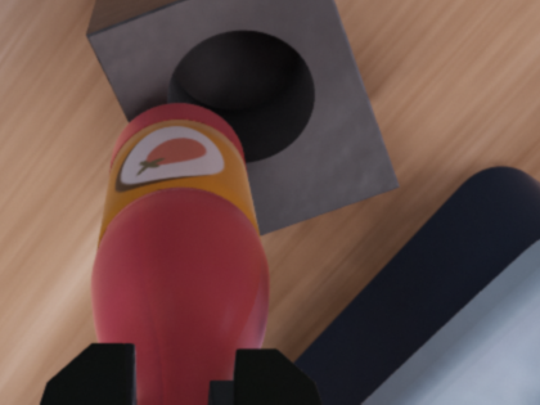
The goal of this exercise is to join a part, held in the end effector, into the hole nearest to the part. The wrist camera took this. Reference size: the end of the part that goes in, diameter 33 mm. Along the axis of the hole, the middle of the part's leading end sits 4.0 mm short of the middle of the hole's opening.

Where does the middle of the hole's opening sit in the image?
[241, 99]

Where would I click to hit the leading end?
[178, 162]

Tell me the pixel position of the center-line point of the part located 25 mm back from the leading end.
[178, 210]

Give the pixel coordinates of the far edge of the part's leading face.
[183, 222]

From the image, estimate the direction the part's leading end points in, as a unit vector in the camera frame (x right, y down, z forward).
[-0.07, -0.26, 0.96]

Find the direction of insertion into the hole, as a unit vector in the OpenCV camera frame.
[-0.06, -0.37, 0.93]

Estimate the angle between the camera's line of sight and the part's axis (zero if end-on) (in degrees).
24

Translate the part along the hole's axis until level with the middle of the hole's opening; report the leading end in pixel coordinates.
[178, 154]

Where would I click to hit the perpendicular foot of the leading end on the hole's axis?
[242, 106]

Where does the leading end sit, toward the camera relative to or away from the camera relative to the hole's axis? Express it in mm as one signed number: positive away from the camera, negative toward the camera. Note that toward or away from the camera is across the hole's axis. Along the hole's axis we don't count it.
14.5

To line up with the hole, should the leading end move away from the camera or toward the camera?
Toward

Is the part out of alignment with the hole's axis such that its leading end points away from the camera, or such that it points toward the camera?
Away

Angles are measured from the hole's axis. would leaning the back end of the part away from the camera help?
yes

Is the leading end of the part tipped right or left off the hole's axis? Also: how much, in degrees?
1° left
